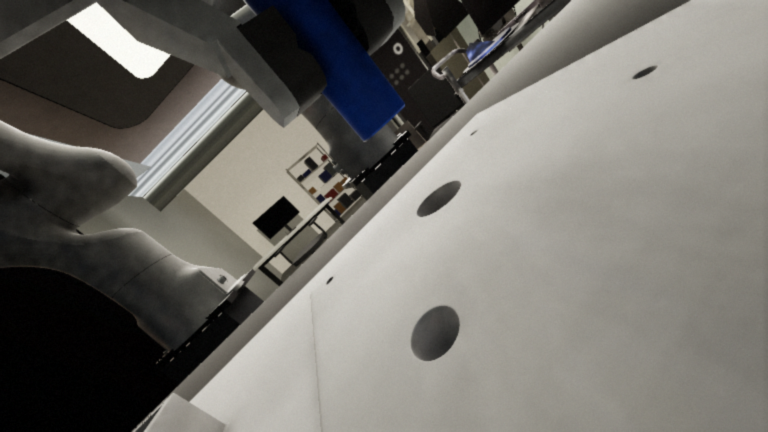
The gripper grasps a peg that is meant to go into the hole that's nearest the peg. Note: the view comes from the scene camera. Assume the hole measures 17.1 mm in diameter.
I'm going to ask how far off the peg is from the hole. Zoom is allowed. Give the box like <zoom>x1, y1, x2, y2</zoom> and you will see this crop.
<zoom>260, 0, 610, 350</zoom>
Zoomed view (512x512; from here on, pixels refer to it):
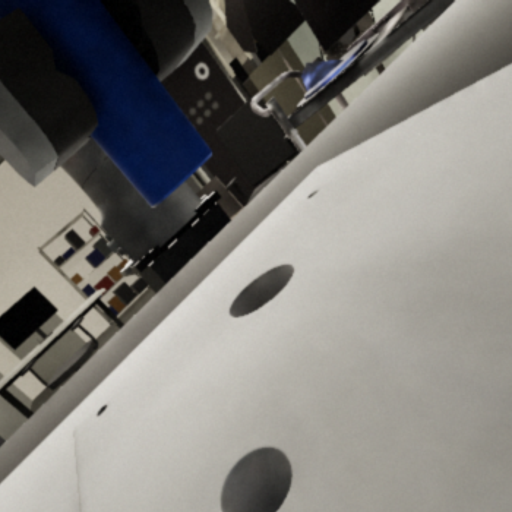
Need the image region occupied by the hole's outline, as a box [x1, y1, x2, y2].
[229, 264, 293, 316]
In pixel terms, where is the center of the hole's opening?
[259, 290]
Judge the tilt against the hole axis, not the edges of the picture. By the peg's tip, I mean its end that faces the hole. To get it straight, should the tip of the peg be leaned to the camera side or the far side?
Lean it 2° to the camera side.
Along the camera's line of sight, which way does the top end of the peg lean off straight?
Toward the camera
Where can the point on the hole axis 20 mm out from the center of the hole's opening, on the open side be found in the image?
[203, 220]
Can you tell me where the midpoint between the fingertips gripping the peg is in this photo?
[126, 114]
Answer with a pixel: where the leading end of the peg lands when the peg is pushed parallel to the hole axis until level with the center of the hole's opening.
[265, 284]
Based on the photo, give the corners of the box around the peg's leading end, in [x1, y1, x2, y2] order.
[153, 153, 213, 208]
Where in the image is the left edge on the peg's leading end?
[153, 208]
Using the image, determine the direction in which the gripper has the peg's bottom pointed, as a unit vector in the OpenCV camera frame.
[0.65, 0.70, 0.29]
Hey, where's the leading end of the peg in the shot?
[182, 181]
